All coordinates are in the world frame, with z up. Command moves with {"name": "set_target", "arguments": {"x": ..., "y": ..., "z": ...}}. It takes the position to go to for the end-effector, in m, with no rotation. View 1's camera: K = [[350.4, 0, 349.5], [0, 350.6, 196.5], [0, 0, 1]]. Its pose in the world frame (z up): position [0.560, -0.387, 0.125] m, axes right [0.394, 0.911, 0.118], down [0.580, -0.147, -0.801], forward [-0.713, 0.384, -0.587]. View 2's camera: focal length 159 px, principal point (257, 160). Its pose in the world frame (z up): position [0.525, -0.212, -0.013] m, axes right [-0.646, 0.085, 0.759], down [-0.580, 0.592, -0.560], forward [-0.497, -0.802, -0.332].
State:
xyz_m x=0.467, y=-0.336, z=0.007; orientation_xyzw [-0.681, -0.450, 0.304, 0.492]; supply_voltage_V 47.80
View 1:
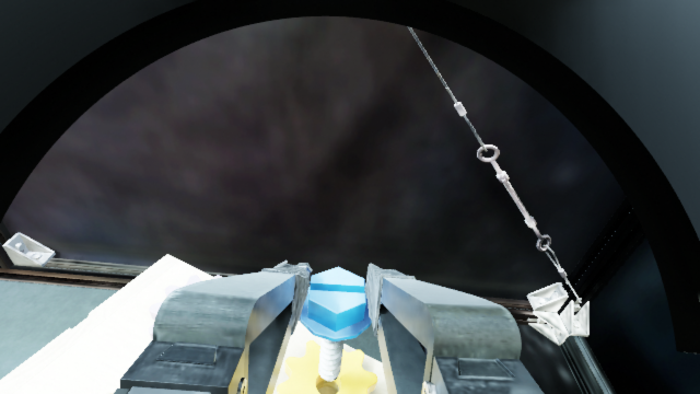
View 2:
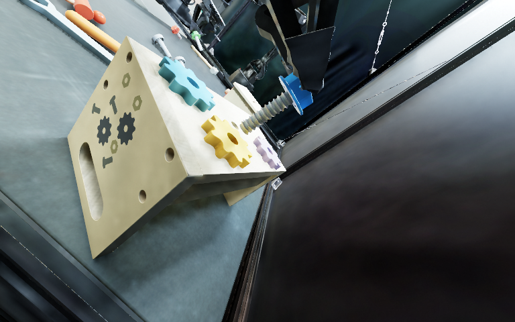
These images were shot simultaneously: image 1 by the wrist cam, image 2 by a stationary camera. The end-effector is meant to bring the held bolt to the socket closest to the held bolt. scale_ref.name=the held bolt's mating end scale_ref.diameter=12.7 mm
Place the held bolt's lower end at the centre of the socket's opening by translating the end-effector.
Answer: {"name": "set_target", "arguments": {"x": 0.467, "y": -0.336, "z": -0.005}}
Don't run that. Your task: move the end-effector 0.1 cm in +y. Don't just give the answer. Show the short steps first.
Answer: Now at x=0.467, y=-0.336, z=0.007
Move by x=0.000, y=0.001, z=0.000
x: 0.467 + 0.000 = 0.467
y: -0.336 + 0.001 = -0.335
z: 0.007 + 0.000 = 0.007
Final answer: {"name": "set_target", "arguments": {"x": 0.467, "y": -0.335, "z": 0.007}}
